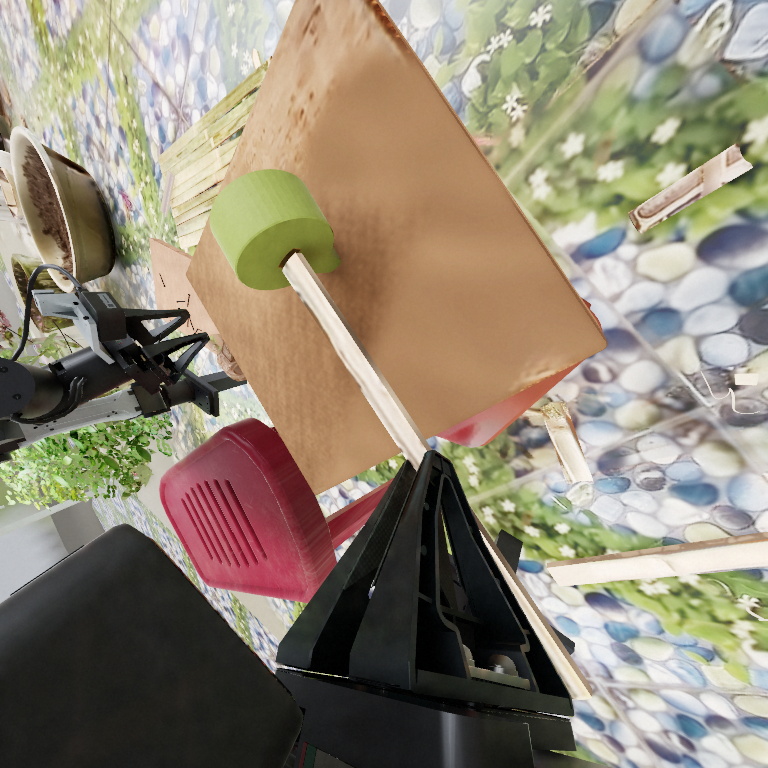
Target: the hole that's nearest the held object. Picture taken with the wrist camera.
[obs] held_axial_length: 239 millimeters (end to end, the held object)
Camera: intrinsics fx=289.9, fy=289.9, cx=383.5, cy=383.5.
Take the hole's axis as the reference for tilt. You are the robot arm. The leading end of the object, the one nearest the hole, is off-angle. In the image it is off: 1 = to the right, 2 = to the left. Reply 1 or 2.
2
